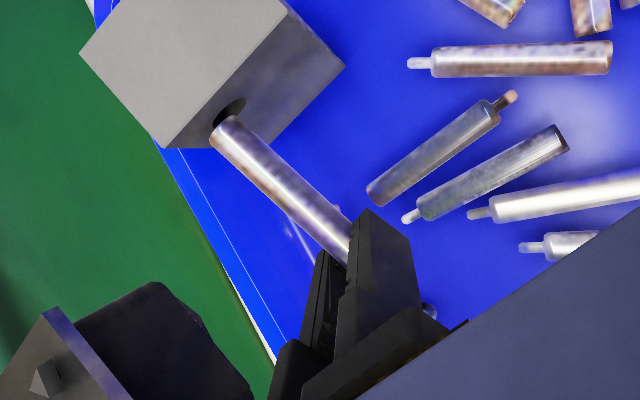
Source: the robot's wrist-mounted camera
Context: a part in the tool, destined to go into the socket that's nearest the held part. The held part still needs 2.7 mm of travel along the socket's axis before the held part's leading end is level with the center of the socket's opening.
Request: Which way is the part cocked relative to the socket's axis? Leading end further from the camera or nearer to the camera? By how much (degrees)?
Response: Nearer, 5 degrees

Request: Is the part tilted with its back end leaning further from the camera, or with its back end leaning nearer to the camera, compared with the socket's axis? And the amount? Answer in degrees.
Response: Further, 5 degrees

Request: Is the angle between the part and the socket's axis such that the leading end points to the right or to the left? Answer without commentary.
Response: Left

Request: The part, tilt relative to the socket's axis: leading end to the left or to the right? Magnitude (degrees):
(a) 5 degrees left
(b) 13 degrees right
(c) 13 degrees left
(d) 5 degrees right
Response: a

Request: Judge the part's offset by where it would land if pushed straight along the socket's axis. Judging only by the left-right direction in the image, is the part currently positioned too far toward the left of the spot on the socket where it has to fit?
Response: Yes

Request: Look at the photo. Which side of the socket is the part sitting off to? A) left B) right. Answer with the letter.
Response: A

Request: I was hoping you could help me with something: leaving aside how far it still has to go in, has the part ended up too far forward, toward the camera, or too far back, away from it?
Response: forward
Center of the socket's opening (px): (229, 113)
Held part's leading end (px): (221, 128)
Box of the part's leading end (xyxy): [207, 114, 234, 142]
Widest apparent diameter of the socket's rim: 44 px
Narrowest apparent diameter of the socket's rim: 14 px
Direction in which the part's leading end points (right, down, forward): [-0.74, -0.68, -0.02]
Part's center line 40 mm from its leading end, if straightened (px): (316, 233)
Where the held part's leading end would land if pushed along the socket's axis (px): (215, 121)
